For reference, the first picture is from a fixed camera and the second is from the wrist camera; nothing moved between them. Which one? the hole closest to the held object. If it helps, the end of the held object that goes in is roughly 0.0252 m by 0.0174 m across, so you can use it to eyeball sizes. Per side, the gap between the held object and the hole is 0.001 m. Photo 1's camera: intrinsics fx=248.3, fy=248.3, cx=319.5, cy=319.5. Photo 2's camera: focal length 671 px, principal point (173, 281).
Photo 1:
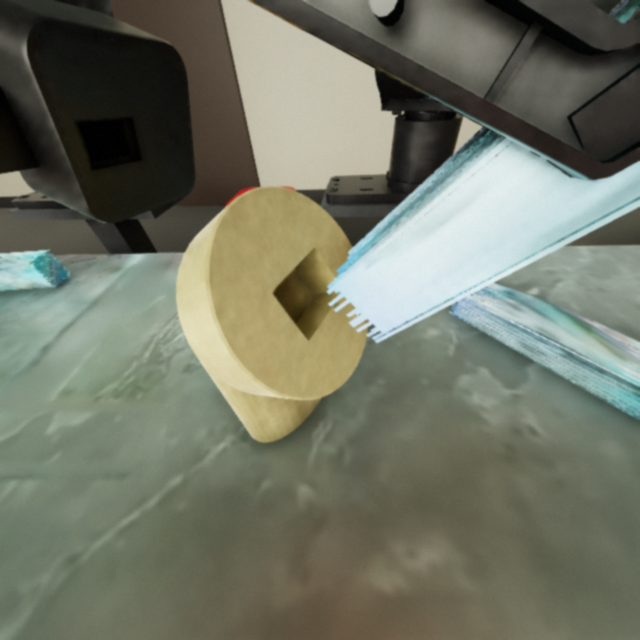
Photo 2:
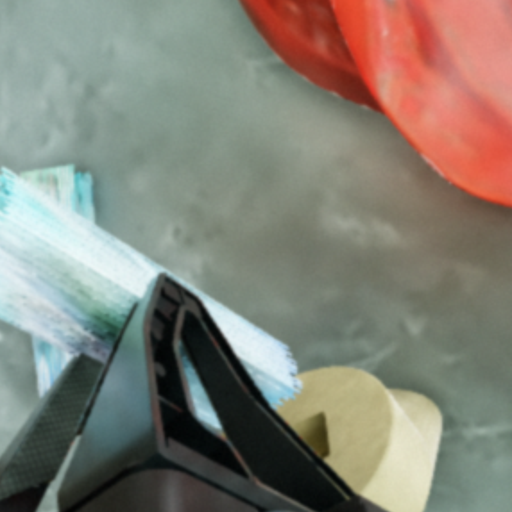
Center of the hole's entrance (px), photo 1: (312, 291)
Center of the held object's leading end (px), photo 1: (359, 293)
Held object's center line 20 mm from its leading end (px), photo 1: (425, 243)
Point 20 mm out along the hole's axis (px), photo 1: (363, 276)
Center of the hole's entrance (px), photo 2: (287, 450)
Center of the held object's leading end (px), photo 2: (265, 395)
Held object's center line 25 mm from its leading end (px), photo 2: (205, 360)
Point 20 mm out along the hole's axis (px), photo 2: (249, 406)
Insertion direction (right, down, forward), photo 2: [0.61, 0.72, 0.34]
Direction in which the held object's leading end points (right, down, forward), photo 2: [0.72, 0.46, 0.52]
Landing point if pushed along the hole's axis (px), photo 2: (303, 439)
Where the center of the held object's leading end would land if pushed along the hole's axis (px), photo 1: (307, 305)
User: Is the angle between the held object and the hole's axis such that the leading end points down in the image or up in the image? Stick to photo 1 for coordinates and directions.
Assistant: Down
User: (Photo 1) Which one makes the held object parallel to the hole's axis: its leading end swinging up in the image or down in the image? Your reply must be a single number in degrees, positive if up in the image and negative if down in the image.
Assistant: +19
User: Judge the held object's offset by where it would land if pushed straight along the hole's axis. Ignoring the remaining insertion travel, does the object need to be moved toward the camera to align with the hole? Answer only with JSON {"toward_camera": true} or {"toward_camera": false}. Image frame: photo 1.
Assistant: {"toward_camera": false}
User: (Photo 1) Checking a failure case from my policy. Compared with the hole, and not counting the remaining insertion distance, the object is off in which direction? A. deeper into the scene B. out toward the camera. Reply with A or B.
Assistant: B
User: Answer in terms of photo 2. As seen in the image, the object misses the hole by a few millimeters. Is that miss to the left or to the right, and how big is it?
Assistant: To the right, 5.7 mm
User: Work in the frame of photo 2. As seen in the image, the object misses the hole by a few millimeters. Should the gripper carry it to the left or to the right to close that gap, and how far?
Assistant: To the left, 5.7 mm
